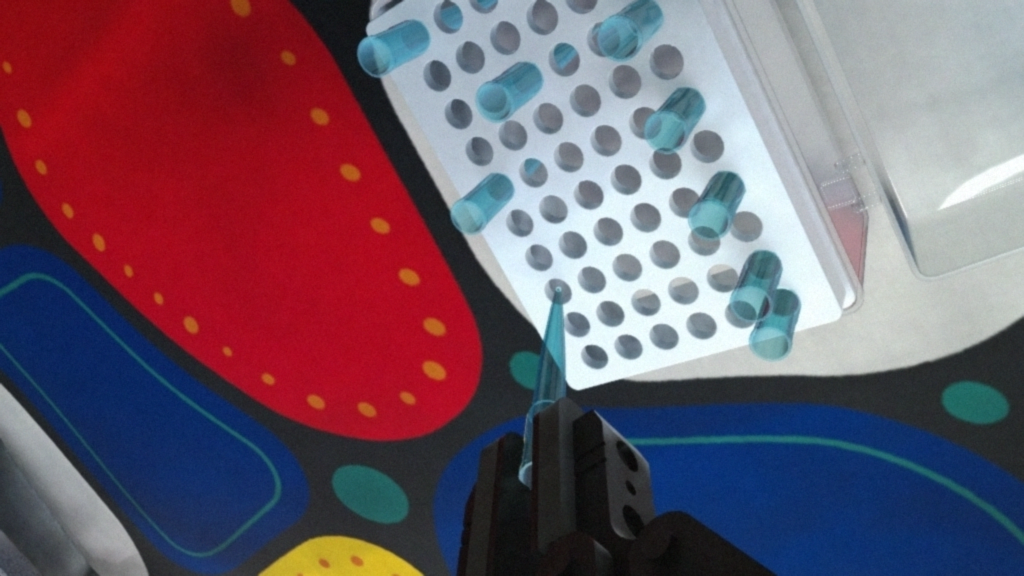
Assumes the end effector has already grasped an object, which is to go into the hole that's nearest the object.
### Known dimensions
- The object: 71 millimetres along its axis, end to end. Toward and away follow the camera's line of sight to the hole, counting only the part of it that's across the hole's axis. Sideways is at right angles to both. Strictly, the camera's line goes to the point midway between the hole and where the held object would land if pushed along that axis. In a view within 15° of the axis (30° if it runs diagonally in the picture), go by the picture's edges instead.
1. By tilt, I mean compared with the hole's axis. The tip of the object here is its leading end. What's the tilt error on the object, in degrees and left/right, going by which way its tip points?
15° left
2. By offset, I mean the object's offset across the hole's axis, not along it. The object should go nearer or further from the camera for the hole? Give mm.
Further, 1.6 mm.
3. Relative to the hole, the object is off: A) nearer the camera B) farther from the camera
A
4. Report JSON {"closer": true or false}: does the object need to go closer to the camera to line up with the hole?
{"closer": false}
